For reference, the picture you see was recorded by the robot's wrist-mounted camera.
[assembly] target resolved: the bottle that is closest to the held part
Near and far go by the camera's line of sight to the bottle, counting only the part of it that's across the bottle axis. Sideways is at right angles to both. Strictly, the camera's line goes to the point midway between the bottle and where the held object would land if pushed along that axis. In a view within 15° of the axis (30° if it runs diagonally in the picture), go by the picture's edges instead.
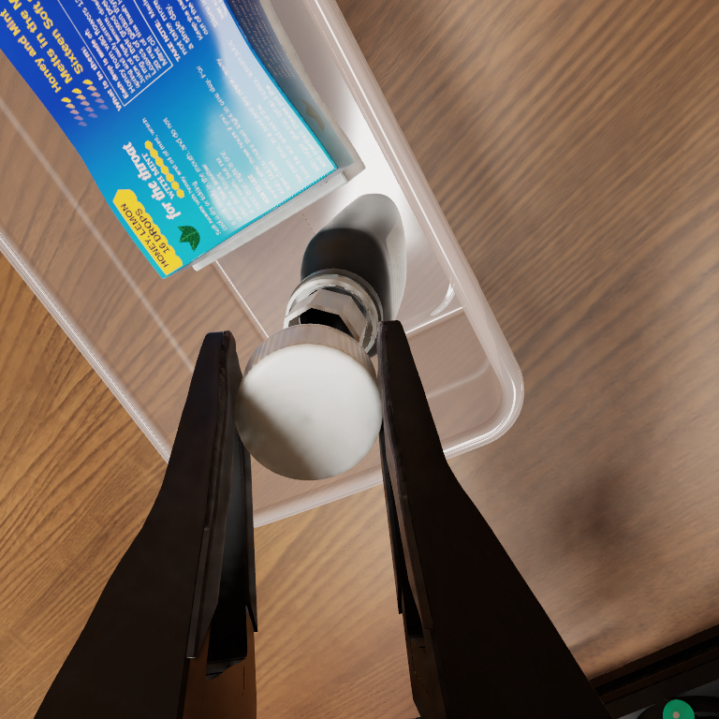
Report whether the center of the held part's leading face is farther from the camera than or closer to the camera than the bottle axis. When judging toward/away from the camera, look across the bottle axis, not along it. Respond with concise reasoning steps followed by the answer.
Leading end at (310, 388), bottle at (319, 342)
Gap along the axis ≈ 39.3 mm
Pushed straight on, it lands at (346, 322)
Its miss has a component of 30.7 px closer to the camera
Scale that way ≈ 3.1 px/mm
Offset = 30.7 / 3.1 = 9.9 mm
Final answer: Closer
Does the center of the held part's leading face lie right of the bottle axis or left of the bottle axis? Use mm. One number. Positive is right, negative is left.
3.9
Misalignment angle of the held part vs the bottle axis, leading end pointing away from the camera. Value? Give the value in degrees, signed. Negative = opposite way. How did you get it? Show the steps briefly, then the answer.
Leading end at (310, 388)
10 mm back along its center line: (309, 405)
If it were straight, that would be at (297, 412)
The difference has a component of 10.6 px closer to the camera
At about 4.04 px/mm, that's 10.6 / 4.04 = 2.6 mm
Its tail end leans asin(2.6 / 10) = 15° that way, so its leading end points farther from the camera
Final answer: 15
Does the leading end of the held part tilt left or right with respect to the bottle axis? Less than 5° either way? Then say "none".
Left
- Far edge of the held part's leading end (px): (281, 443)
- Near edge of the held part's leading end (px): (341, 330)
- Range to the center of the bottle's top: 16.2 cm
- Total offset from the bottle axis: 10.6 mm
